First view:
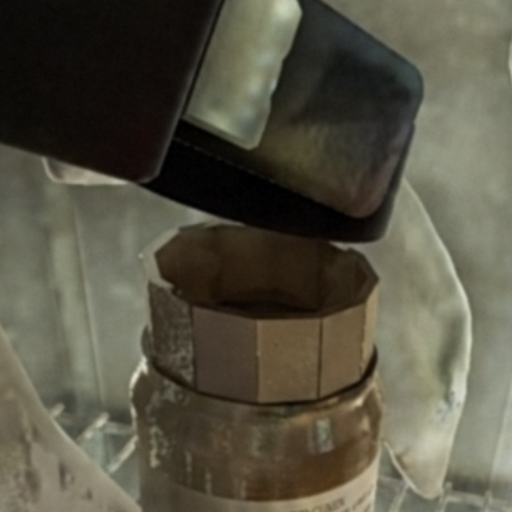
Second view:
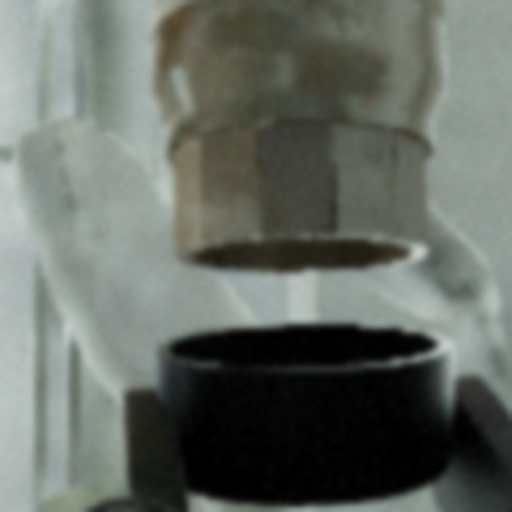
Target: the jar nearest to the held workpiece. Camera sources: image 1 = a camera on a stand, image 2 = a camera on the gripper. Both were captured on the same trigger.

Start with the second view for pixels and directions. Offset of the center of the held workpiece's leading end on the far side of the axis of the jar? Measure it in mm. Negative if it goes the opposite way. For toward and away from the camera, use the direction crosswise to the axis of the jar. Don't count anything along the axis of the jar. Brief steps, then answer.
The second view: leading end at (304, 344), jar at (302, 257)
The first view: leading end at (251, 191), jar at (264, 264)
Let g be the gap along the axis, d the offset away from the second view's camera, and s the offset to the right in the second view
s ≈ 0.1 mm
In the second view it looks 12.9 mm out along the axis: 0.99 g + 0.14 d = 12.9
In the first view it looks -2.0 mm across the axis (right is positive): 0.76 d - 0.65 s = -2.0
Solving: g = 13.4 mm, d = -2.5 mm
Final answer: -2.5
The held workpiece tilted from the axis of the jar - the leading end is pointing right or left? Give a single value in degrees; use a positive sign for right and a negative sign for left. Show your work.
Leading end at (304, 344)
10 mm back along its center line: (305, 410)
If it were straight, that would be at (304, 411)
The difference has a component of 0.5 px right
At about 6.68 px/mm, that's 0.5 / 6.68 = 0.1 mm
Its back end leans asin(0.1 / 10) = 1° that way, so its leading end points left
Final answer: -1
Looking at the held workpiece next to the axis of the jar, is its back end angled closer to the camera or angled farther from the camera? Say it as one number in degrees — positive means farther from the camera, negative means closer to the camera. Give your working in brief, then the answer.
If it were straight, the held workpiece would be seen about 86° from end-on
It's seen about 99° from end-on
Its back end leans 99 - 86 = 13° farther from the camera, so its leading end points closer to the camera
Final answer: 13
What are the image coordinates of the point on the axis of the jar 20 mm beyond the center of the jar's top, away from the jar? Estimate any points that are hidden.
(304, 389)
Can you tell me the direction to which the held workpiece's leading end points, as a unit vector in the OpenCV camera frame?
[-0.04, -0.99, -0.15]
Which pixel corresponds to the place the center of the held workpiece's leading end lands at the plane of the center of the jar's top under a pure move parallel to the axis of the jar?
(302, 254)
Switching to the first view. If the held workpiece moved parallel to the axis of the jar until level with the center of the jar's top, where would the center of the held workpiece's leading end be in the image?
(252, 267)
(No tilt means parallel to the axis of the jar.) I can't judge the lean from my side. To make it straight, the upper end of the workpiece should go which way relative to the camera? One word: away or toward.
toward
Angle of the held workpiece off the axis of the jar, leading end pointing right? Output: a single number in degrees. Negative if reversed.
-9
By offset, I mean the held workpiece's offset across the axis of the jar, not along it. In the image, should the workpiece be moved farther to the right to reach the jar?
Yes
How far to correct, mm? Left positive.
-2.0 mm
